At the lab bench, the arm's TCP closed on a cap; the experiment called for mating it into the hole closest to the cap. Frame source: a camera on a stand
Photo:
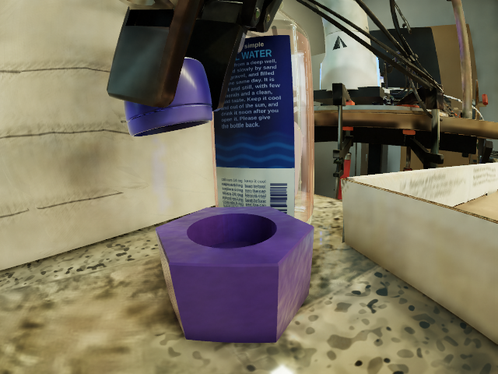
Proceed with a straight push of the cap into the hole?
No. Swing the cap's tail end 7° to the right, pivoting on its lower end. Shift the cap 18.8 mm to the right and 5.3 mm nearer to the camera. Then push it straight in.

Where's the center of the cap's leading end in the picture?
[171, 128]

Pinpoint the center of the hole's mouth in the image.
[231, 227]

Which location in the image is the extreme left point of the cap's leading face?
[131, 137]

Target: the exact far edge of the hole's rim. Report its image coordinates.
[226, 213]

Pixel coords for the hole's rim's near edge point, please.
[239, 247]

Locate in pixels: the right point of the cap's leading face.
[213, 120]

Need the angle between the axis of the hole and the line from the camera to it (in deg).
68°

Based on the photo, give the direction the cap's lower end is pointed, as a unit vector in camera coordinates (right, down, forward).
[0.16, 0.97, 0.21]

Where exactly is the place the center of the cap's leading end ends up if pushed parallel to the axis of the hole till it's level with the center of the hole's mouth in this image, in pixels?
[180, 227]

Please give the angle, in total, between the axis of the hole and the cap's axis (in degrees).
7°
